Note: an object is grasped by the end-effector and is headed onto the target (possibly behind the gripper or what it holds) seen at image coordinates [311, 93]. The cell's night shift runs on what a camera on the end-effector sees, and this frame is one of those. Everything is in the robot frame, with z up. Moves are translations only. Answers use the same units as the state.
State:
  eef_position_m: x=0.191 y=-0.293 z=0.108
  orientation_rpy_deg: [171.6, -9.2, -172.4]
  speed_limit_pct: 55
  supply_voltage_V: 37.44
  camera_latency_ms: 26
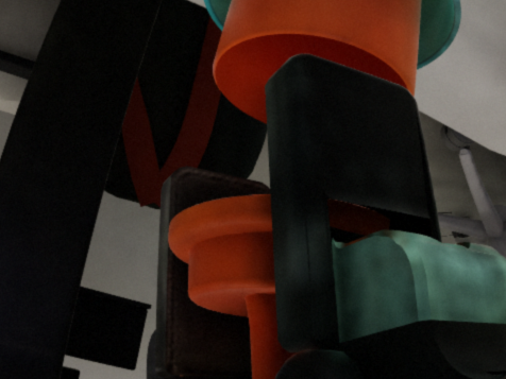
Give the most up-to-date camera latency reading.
26 ms

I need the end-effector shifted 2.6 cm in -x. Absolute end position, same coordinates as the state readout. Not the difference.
x=0.165 y=-0.293 z=0.108

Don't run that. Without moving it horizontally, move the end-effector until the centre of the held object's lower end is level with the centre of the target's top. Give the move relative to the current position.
x=0.000 y=0.000 z=-0.026
